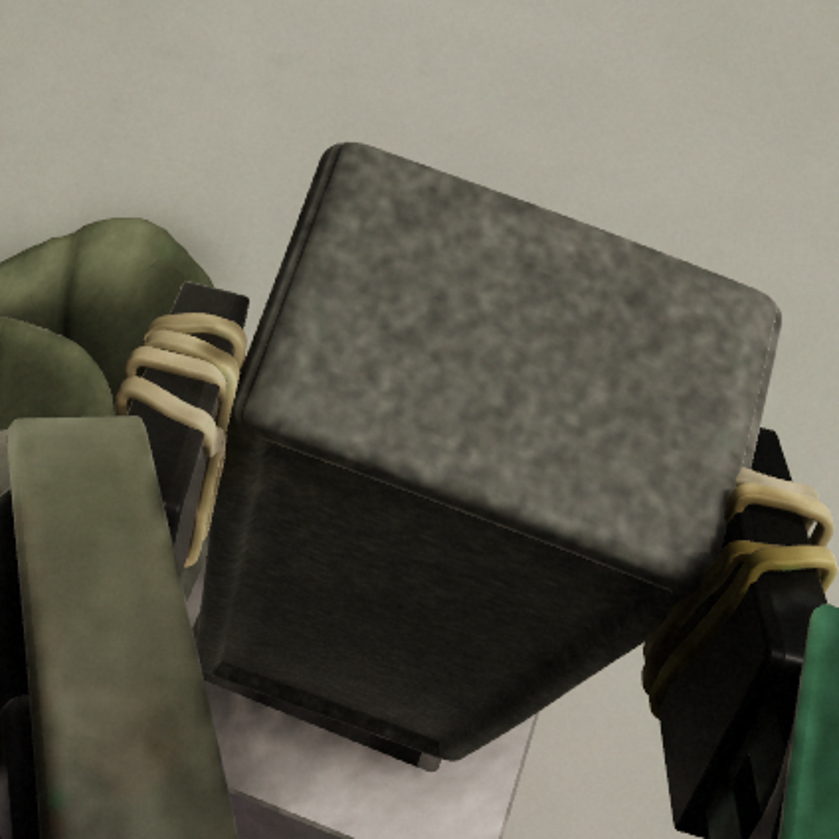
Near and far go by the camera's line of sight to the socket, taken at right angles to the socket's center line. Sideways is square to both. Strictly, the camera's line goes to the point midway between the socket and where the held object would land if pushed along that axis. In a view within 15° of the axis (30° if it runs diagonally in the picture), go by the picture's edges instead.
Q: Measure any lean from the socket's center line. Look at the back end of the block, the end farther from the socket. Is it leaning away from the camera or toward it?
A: Toward it
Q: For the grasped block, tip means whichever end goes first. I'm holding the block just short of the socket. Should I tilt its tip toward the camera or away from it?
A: Toward the camera.
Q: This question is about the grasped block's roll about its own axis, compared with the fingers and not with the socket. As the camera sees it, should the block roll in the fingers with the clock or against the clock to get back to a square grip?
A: against the clock
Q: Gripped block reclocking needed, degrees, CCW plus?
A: +6.9°
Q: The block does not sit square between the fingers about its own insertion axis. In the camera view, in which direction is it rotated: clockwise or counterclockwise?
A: Clockwise
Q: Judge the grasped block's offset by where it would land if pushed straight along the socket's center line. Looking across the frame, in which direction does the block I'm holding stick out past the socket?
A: To the right.
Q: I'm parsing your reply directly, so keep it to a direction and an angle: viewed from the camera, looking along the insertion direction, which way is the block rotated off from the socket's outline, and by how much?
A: counterclockwise 2.1°
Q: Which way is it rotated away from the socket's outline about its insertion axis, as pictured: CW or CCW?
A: CCW
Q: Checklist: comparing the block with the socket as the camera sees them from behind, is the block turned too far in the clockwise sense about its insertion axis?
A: No
